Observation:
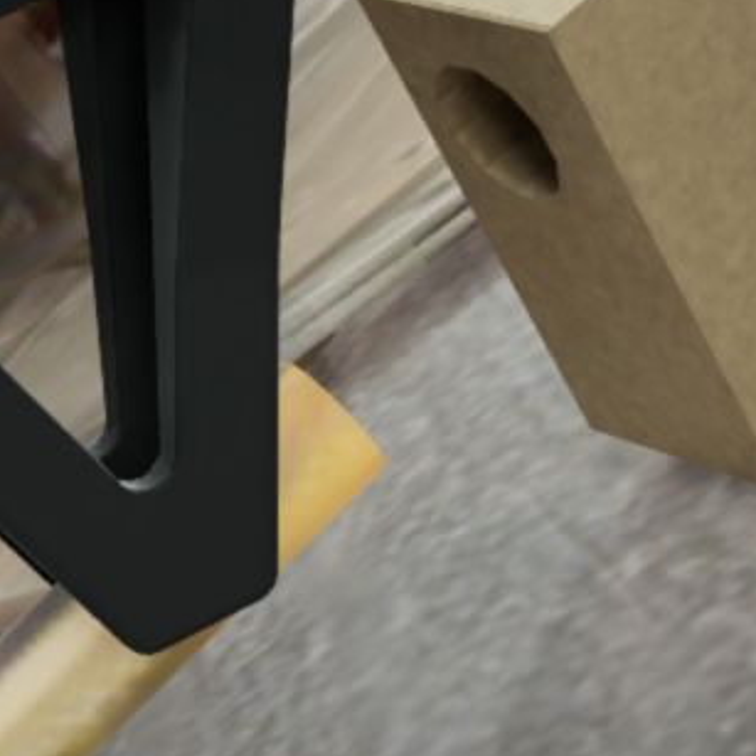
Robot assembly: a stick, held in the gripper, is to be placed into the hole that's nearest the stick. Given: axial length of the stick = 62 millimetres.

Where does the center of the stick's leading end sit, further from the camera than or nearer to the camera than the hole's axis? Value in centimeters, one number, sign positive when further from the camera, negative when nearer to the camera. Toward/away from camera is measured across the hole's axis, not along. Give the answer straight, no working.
-0.30
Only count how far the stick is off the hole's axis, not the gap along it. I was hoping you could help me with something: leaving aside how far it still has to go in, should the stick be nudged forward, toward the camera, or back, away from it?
back
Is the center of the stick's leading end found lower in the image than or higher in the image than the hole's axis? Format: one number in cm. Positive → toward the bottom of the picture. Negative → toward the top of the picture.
0.94
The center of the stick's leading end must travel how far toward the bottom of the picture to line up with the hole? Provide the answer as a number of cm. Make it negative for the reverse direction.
-0.94
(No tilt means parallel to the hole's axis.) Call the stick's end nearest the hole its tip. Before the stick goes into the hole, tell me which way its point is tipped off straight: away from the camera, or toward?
Toward
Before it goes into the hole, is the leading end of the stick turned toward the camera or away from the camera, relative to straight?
toward
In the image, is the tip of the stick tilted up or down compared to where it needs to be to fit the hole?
up
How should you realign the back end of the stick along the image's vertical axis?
Tilt it up
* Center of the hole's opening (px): x=496, y=132
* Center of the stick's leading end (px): x=334, y=413
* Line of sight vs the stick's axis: 82°
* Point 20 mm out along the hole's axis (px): x=350, y=262
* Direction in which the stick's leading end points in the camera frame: [0.71, -0.69, 0.14]
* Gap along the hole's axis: 3.23 cm
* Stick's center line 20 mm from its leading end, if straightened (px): x=180, y=552
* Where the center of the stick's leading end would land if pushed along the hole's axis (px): x=572, y=197
